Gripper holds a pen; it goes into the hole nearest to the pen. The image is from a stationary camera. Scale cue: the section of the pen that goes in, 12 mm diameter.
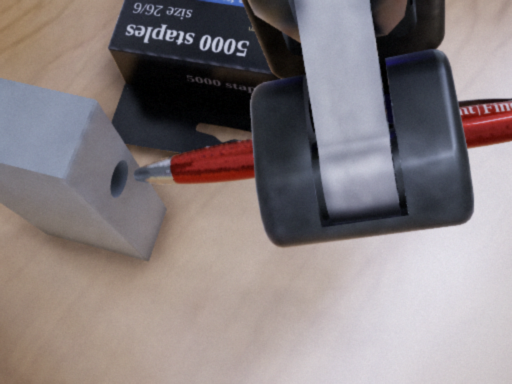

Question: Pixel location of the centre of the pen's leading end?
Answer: (135, 175)
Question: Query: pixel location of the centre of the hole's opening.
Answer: (119, 178)
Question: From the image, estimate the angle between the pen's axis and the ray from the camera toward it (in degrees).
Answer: 64°
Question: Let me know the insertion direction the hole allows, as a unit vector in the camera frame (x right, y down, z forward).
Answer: [-0.96, -0.23, 0.15]
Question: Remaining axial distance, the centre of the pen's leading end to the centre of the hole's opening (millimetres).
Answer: 3.0 mm
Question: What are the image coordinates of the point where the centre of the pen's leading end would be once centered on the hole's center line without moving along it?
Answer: (127, 181)
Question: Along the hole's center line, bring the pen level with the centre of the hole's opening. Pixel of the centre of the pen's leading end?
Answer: (127, 173)
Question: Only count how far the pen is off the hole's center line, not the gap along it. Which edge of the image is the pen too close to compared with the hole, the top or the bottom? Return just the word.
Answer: top
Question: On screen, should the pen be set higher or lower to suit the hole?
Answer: lower
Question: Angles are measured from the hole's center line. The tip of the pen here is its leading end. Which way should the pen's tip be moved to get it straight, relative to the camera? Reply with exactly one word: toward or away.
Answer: toward
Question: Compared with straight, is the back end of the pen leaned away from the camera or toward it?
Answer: Toward the camera
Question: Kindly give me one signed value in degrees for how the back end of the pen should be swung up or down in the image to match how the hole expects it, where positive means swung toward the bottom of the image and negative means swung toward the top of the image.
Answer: +20°
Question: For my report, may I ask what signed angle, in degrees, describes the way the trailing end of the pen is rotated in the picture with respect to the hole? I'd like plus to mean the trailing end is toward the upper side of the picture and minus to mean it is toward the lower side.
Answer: +20°
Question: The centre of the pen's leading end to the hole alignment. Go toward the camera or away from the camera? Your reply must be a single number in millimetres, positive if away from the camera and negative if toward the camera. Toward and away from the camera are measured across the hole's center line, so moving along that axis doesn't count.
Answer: -5.8
